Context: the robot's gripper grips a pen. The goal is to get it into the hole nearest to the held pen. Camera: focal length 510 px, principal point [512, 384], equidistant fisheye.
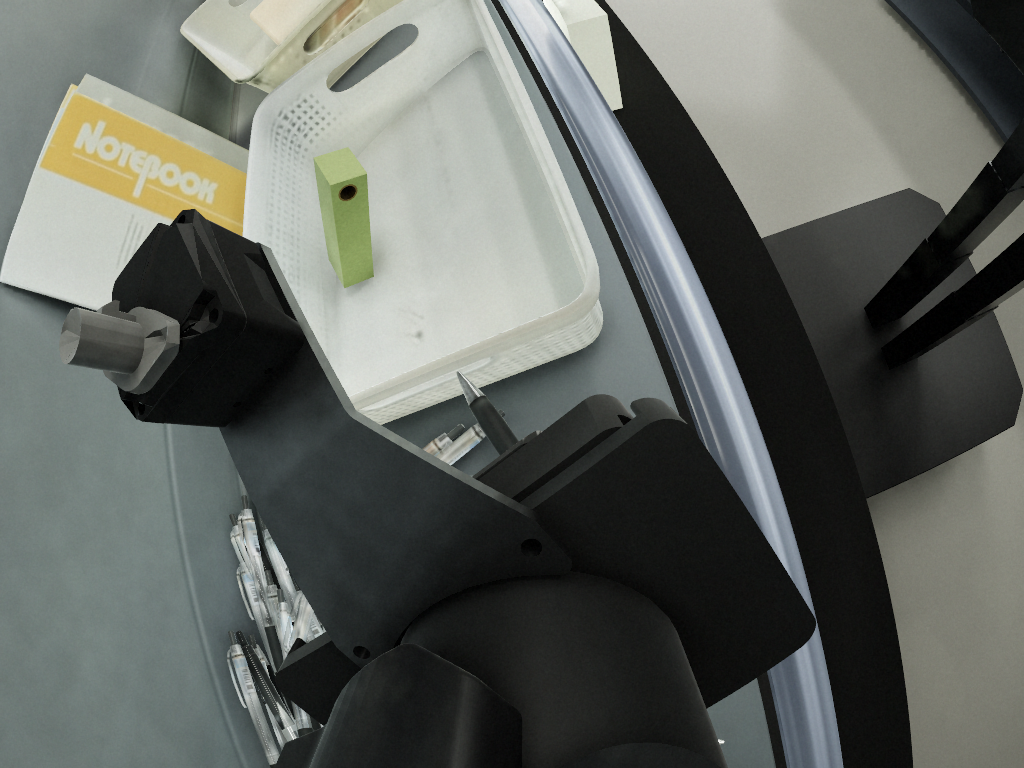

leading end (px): [457, 372]
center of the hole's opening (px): [348, 192]
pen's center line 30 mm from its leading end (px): [498, 432]
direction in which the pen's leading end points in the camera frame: [-0.55, -0.77, 0.33]
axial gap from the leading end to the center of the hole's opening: 124.2 mm
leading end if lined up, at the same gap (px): [465, 369]
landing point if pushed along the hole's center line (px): [342, 193]
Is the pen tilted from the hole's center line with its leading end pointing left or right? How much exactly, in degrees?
0°
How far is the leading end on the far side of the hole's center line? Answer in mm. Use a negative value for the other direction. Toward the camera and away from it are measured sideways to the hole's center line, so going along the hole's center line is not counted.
-1.9
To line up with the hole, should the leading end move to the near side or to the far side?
far side
